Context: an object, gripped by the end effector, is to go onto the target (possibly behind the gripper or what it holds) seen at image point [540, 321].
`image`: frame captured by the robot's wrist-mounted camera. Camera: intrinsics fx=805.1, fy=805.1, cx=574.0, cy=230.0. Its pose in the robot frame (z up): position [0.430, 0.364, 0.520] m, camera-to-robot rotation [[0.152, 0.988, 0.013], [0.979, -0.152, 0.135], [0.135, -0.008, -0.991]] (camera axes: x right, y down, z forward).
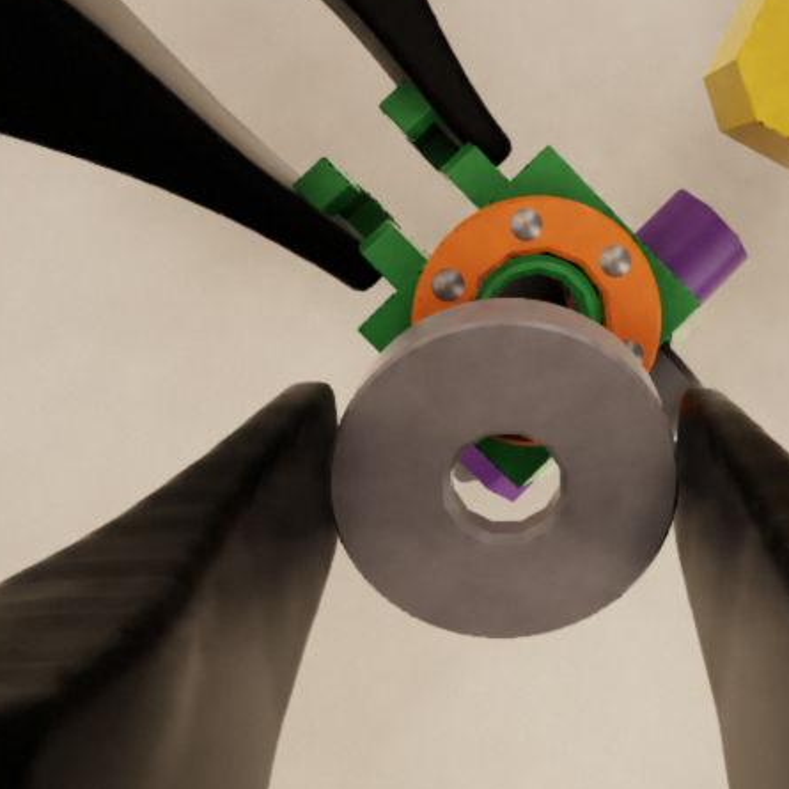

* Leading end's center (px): [507, 450]
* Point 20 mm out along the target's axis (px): [554, 336]
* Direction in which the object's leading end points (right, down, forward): [-0.06, -0.21, 0.98]
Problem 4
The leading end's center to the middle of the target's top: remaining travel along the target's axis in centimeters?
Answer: Can't tell exactly from nearly end-on: probably 0.00 to 1.10 cm. A look from the side would help.
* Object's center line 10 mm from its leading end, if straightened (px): [511, 470]
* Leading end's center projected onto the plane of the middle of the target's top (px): [504, 436]
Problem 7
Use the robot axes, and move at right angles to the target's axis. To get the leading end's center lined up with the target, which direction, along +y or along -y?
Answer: +y
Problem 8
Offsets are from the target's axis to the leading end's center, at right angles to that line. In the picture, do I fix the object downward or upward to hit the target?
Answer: Fix it upward in the picture.
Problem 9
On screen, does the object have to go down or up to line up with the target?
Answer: Up
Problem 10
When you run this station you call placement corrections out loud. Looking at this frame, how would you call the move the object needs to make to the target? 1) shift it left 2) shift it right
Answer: 2
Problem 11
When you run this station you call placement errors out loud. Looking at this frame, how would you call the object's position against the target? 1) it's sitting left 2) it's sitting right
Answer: 1
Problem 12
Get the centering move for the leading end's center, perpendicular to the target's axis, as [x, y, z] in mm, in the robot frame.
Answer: [-16.9, 8.3, 0.0]
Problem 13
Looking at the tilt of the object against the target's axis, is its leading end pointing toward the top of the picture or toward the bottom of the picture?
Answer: Up
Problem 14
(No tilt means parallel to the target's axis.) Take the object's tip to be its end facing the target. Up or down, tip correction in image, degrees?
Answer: Down 13°
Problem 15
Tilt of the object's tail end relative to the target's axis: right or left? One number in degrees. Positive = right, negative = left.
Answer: -4
